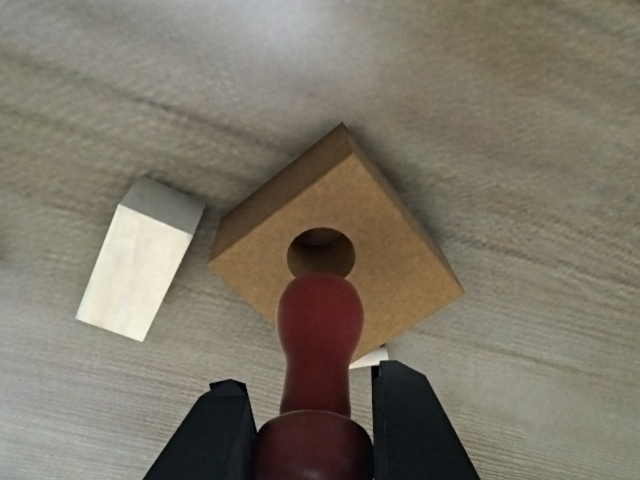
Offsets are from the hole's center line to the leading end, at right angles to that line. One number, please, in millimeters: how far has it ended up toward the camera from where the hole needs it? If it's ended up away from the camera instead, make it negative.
+9.4 mm
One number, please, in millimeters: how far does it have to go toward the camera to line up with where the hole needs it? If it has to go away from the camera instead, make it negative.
-9.4 mm
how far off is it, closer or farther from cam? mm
closer, 9.4 mm
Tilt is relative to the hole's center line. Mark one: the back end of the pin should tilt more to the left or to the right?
right
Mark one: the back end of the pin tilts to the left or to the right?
left
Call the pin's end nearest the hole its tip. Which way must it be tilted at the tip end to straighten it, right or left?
left
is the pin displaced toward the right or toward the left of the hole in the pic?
toward the left
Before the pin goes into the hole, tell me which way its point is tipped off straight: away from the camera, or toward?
Toward
